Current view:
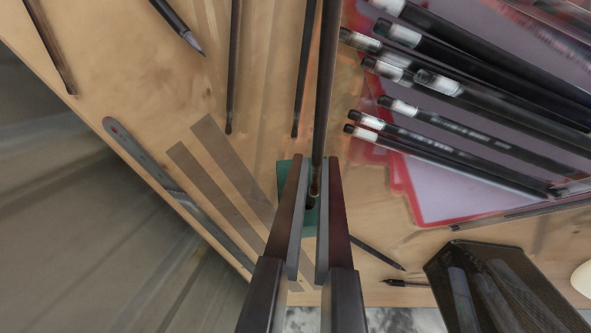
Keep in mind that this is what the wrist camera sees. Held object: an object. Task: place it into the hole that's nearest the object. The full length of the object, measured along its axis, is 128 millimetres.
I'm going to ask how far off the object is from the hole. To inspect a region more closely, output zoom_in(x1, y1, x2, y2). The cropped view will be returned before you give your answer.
zoom_in(250, 140, 350, 240)
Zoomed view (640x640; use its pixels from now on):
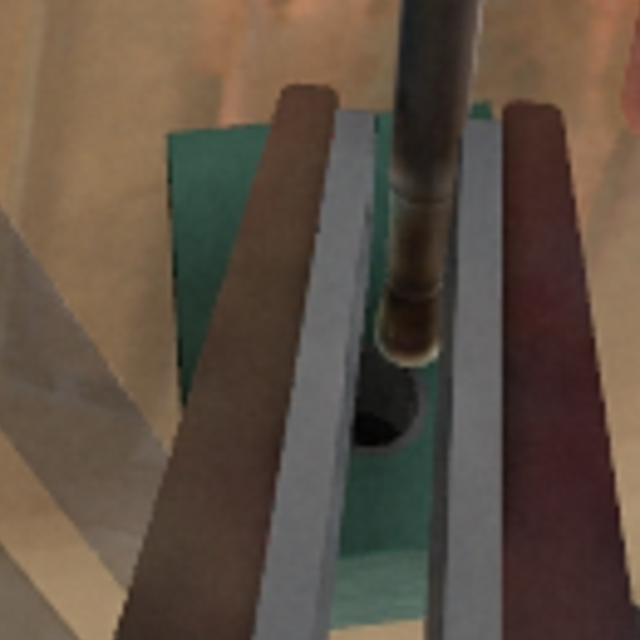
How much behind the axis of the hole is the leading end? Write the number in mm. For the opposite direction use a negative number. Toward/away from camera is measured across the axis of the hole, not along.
2
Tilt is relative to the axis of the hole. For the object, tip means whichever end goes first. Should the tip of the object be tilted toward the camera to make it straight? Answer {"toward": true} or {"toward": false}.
{"toward": false}
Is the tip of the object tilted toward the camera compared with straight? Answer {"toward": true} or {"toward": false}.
{"toward": true}
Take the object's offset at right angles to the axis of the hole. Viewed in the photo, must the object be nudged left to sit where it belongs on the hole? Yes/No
Yes
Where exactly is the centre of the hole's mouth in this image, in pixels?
(370, 398)
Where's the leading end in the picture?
(408, 340)
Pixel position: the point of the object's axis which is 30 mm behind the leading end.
(435, 63)
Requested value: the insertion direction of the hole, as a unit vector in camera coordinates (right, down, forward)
[0.02, 0.53, 0.85]
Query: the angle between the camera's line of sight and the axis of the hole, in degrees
20 degrees
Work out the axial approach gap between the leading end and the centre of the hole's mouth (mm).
10 mm
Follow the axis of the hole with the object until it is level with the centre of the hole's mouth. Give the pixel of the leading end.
(401, 380)
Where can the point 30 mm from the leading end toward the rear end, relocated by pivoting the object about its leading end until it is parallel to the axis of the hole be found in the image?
(442, 160)
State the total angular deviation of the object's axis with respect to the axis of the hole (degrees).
18 degrees
